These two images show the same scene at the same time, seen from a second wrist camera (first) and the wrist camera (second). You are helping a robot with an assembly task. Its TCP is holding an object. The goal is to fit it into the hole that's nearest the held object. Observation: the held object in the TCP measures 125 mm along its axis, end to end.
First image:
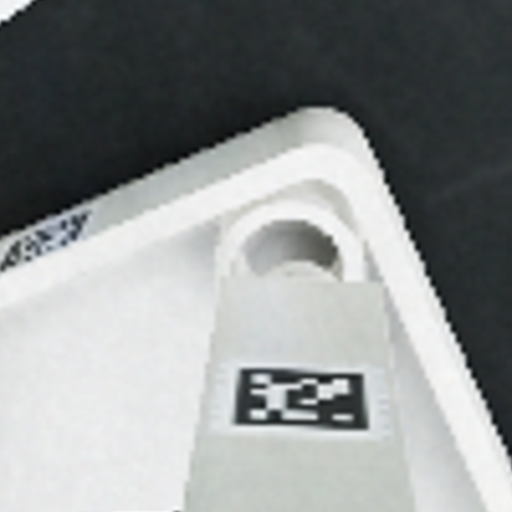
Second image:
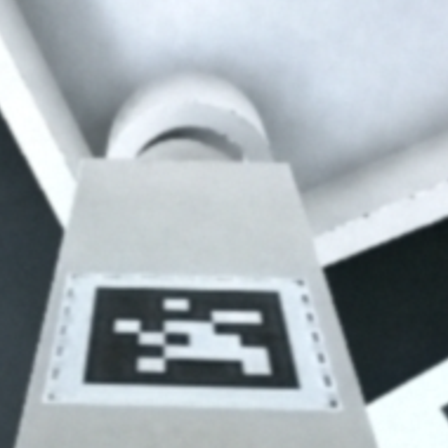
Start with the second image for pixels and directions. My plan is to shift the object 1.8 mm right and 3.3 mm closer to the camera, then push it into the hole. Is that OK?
No. That move goes the wrong way. Swing the object's back end 2° closer to the camera, pivoting on its leading end. Shift the object 1.8 mm right and 3.3 mm farther from the camera. Then slide it straight in.
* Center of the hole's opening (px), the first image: (289, 273)
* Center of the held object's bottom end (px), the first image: (298, 306)
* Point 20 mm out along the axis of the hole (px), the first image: (288, 310)
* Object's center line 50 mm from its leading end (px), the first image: (297, 412)
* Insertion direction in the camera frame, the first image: [0.00, -0.11, 0.99]
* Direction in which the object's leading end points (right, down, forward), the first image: [0.00, -0.06, 1.00]
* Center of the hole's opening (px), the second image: (189, 192)
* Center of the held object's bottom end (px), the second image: (179, 193)
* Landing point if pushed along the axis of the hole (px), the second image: (178, 175)
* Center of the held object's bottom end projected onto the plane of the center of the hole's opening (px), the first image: (298, 287)
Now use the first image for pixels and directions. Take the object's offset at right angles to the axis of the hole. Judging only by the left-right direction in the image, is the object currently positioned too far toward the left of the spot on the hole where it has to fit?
No
